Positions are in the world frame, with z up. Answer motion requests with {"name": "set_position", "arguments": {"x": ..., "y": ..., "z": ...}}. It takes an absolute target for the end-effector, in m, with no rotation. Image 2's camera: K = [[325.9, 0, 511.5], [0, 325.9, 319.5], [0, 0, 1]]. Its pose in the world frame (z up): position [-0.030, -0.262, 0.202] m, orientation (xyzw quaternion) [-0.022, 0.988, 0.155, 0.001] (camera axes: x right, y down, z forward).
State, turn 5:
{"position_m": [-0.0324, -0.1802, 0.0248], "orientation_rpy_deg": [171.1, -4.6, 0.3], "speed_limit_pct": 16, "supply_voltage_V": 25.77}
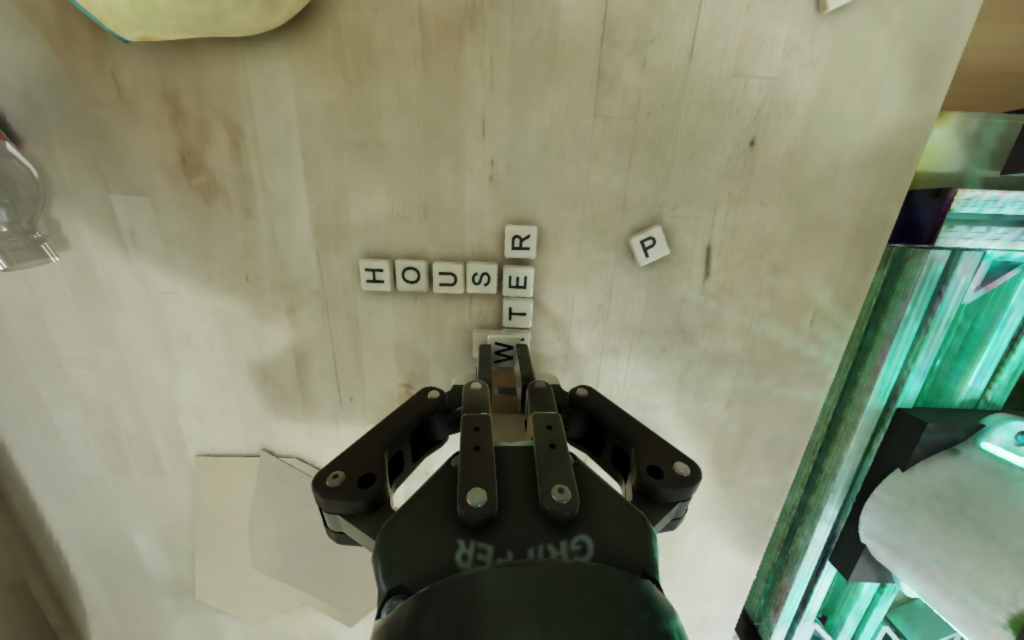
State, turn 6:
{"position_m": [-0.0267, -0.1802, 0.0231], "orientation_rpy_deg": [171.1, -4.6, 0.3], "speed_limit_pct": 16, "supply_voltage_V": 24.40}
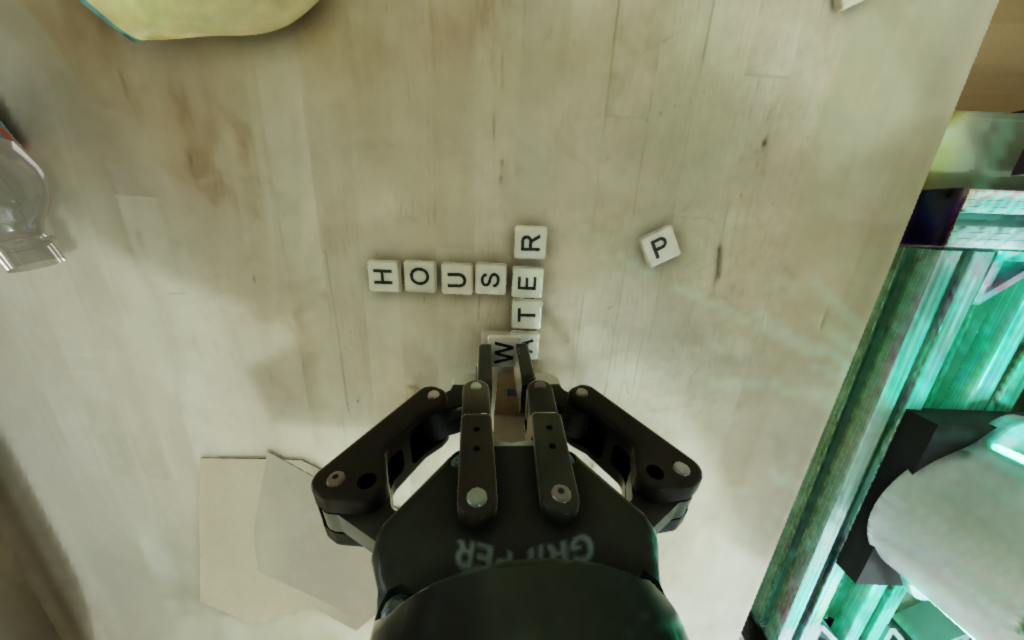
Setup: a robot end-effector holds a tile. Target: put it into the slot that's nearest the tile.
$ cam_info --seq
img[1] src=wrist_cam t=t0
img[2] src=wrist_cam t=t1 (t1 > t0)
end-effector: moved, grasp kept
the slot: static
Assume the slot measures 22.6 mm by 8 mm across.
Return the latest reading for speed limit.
16%

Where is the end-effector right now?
[-0.0267, -0.1802, 0.0231]

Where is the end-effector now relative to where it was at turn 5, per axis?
[0.0057, 0.0000, -0.0017]

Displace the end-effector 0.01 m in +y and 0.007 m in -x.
{"name": "set_position", "arguments": {"x": -0.0337, "y": -0.1702, "z": 0.0231}}
